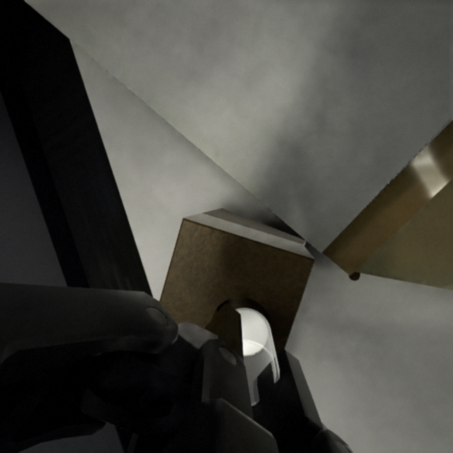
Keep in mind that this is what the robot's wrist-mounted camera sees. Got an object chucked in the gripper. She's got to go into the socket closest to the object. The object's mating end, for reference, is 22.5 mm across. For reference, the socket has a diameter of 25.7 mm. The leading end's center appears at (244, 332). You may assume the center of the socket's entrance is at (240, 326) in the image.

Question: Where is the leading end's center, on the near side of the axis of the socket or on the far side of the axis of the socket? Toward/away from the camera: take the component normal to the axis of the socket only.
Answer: far side
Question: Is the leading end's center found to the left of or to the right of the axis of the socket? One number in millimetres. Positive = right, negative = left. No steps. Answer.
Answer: 2.0
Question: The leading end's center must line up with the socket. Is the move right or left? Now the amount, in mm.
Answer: left, 2.0 mm
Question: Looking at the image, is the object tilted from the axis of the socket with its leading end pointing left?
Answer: yes
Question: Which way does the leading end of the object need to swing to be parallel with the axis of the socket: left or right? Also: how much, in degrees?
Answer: right, 3 degrees
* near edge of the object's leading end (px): (248, 307)
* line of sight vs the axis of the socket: 23 degrees
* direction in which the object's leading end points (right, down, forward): [0.06, -0.10, 0.99]
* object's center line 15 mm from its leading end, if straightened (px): (242, 349)
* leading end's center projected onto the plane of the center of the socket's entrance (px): (244, 330)
